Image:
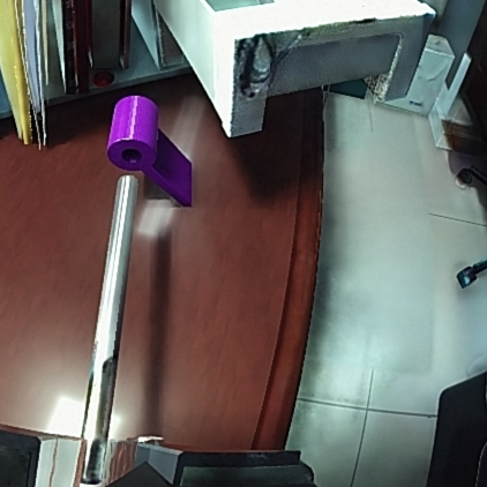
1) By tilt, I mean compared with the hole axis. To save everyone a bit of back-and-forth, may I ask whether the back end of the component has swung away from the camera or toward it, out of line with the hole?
Toward
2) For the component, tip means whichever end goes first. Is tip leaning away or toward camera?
away
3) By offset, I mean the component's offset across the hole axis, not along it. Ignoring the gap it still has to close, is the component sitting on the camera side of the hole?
Yes
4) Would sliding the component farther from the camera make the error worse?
No
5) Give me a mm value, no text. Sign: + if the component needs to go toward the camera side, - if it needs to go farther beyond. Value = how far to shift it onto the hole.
-4
